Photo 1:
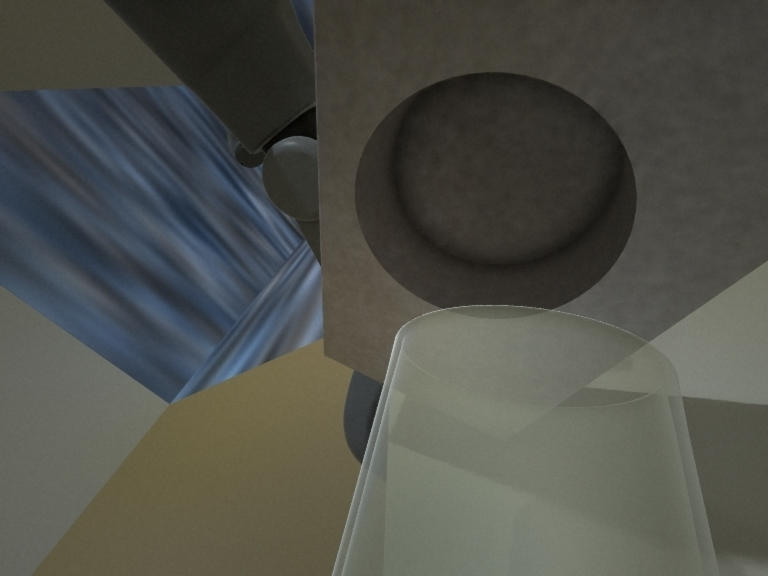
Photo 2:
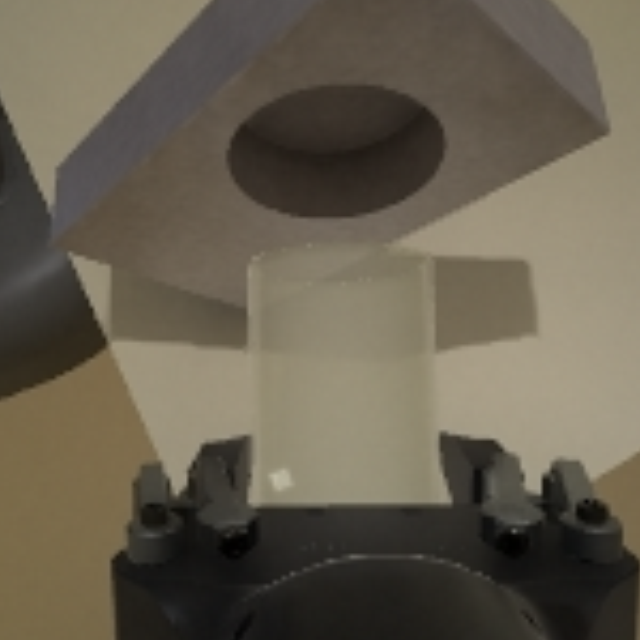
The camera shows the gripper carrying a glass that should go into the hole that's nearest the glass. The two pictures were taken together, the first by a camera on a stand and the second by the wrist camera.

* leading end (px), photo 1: [512, 367]
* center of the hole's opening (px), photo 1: [470, 227]
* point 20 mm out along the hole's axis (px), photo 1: [450, 276]
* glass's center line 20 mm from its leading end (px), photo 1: [507, 450]
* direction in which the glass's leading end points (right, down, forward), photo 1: [0.26, -0.82, 0.51]
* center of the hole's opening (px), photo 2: [335, 161]
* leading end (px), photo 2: [339, 264]
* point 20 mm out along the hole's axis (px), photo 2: [339, 218]
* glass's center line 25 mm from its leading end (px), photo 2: [341, 337]
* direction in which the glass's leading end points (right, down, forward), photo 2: [-0.02, -0.99, 0.11]
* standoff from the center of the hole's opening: 18 mm
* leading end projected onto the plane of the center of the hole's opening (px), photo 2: [336, 218]
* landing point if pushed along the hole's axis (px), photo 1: [520, 317]
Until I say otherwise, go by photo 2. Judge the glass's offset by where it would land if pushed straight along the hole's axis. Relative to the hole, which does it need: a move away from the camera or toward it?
toward
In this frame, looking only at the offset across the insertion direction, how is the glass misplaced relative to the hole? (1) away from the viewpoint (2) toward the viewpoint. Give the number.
1
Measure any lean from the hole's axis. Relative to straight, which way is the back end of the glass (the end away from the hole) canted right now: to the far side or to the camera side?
Far side
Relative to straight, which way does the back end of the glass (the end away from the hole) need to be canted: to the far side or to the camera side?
Camera side
